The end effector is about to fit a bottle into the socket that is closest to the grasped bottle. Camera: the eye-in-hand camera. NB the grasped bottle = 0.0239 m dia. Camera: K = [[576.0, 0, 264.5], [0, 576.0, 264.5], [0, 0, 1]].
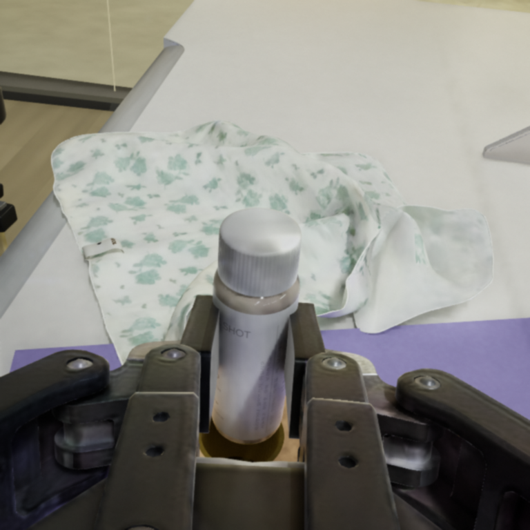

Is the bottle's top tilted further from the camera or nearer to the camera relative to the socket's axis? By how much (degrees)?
0.8 degrees nearer
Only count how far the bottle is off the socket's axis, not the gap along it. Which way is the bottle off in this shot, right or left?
It's off to the right.
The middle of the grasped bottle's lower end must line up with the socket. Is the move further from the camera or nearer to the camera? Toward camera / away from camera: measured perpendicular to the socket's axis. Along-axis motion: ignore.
Nearer
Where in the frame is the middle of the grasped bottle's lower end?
(246, 416)
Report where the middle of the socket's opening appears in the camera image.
(240, 432)
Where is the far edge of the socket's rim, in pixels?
(243, 401)
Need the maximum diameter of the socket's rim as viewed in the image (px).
79
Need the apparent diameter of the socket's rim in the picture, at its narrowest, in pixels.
67
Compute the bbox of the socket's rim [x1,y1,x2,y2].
[200, 401, 279, 468]
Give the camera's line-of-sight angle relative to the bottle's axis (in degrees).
36.3
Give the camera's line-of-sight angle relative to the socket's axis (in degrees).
35.5
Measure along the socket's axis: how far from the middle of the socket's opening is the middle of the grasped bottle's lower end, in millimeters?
5.2 mm
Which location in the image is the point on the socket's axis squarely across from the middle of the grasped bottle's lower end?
(241, 423)
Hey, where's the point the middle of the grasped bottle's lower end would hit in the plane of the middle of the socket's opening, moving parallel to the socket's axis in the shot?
(245, 425)
